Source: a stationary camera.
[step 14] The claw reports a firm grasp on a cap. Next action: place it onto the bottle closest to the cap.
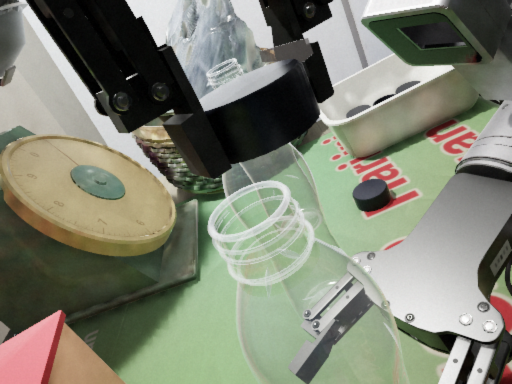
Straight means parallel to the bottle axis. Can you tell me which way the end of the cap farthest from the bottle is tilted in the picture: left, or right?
Right

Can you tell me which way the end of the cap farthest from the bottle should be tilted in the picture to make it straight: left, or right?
Left

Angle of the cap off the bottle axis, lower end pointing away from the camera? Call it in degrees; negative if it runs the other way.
-4
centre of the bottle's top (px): (246, 207)
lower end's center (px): (264, 133)
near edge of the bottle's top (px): (255, 229)
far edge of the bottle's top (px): (239, 188)
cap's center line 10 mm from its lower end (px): (252, 106)
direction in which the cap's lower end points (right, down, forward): [0.40, 0.83, 0.39]
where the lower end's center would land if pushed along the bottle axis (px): (289, 185)
